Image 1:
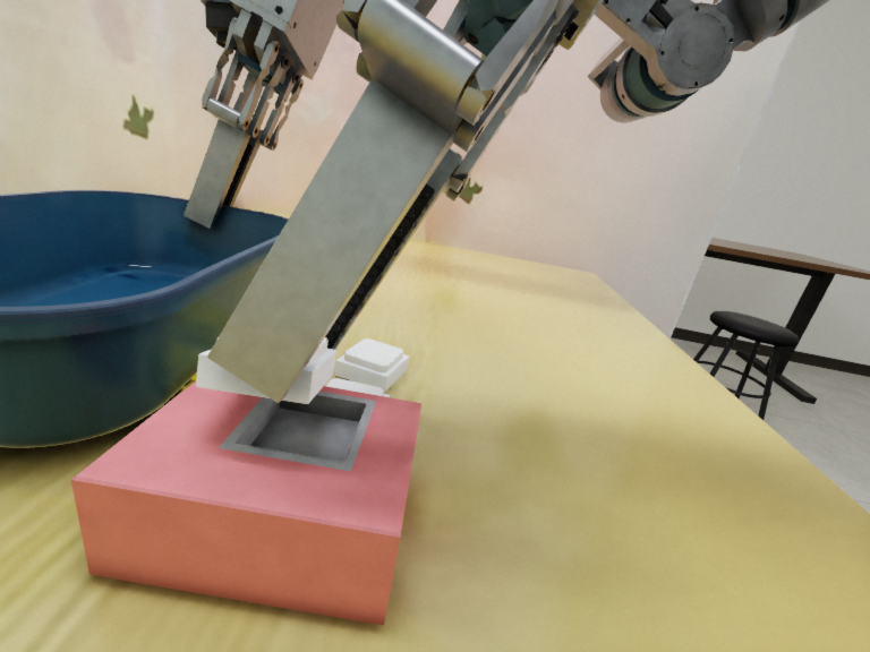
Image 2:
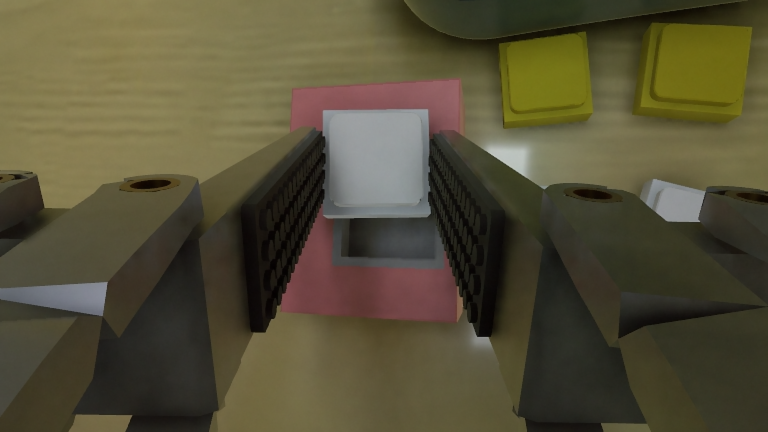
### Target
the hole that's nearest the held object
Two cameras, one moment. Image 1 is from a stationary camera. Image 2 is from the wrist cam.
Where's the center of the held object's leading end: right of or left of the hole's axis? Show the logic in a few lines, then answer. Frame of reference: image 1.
Leading end at (272, 380), hole at (308, 421)
Gap along the axis ≈ 13.5 mm
Pushed straight in, it lands at (271, 416)
Its miss has a component of 36.6 px left
Scale that way ≈ 3.23 px/mm
Offset = 36.6 / 3.23 = 11.3 mm
=> left
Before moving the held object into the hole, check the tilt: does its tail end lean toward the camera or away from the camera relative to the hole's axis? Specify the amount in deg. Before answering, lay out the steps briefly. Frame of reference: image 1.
If it were straight, the held object would be seen about 60° from end-on
It's seen about 72° from end-on
Its tail end leans 72 - 60 = 12° away from the camera, so its leading end points toward the camera
=> away, 12°
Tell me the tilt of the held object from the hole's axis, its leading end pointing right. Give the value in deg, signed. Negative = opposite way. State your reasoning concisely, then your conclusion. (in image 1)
Leading end at (272, 380)
10 mm back along its center line: (276, 350)
If it were straight, that would be at (273, 352)
The difference has a component of 2.6 px right
At about 3.47 px/mm, that's 2.6 / 3.47 = 0.7 mm
Its tail end leans asin(0.7 / 10) = 4° that way, so its leading end points left
=> -4
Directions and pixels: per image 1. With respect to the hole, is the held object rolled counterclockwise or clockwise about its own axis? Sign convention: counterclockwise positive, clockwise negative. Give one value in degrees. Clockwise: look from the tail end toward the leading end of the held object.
3
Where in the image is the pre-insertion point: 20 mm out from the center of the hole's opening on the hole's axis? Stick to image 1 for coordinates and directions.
(311, 367)
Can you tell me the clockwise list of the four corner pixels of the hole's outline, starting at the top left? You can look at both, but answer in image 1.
(279, 388), (366, 403), (343, 462), (234, 443)
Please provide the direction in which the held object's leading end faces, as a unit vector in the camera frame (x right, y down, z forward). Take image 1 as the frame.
[-0.17, 0.98, 0.13]
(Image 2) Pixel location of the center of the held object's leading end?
(376, 168)
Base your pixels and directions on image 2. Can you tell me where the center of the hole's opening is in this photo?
(388, 210)
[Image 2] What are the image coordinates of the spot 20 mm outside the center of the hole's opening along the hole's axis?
(373, 202)
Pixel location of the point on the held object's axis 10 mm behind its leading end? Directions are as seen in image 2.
(376, 161)
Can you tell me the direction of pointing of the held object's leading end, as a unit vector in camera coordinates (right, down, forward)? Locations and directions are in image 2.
[-0.01, 0.10, 0.99]
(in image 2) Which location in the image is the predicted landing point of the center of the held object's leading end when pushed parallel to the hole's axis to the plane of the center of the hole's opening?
(386, 176)
